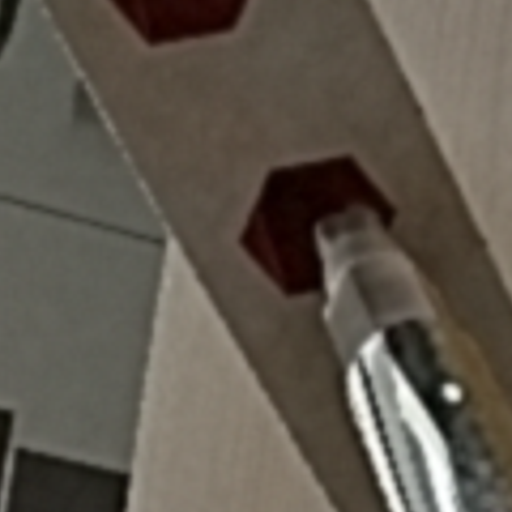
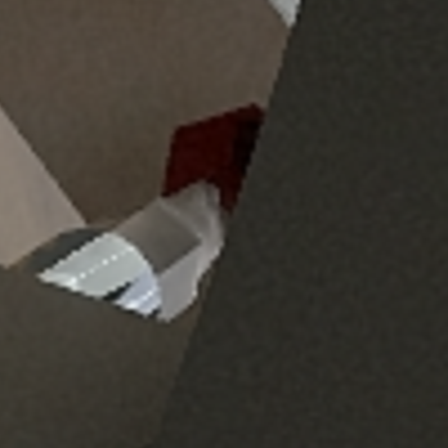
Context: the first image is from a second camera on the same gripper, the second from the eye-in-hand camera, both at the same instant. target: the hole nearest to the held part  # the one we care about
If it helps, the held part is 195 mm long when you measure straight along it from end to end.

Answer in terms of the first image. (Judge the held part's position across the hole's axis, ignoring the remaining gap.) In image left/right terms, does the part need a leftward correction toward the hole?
Yes

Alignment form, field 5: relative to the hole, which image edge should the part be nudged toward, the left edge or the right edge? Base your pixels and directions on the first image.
Left edge
